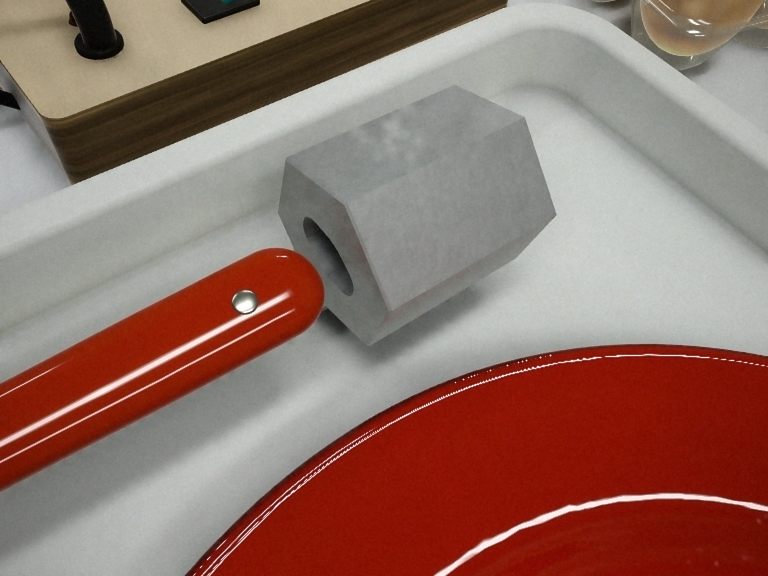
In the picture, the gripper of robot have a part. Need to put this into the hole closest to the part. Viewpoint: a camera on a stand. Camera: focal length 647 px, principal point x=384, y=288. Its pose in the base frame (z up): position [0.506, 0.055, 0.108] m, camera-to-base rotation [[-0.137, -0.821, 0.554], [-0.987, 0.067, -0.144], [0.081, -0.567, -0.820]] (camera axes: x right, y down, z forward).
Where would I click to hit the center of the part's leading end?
x=317, y=272
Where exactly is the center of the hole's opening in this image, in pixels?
x=327, y=256
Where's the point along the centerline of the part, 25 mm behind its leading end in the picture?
x=204, y=330
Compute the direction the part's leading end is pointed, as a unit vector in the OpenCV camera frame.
[0.80, -0.44, 0.40]
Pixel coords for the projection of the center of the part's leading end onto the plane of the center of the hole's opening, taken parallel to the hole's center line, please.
x=346, y=257
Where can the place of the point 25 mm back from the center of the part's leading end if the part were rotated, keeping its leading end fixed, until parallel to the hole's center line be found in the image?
x=204, y=331
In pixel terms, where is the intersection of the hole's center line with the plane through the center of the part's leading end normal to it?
x=299, y=271
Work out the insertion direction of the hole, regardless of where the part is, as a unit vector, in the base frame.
[0.48, -0.88, 0.00]
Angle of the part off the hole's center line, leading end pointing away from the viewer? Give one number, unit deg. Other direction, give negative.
0
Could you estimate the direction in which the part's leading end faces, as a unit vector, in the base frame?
[0.48, -0.88, -0.01]
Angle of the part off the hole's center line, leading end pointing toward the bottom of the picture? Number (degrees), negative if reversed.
0
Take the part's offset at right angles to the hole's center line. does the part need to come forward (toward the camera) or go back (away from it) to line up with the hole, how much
back, 10 mm
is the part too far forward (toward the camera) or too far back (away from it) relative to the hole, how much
too far forward, 10 mm
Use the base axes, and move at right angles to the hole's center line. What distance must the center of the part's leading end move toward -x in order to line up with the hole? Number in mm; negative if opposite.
-6
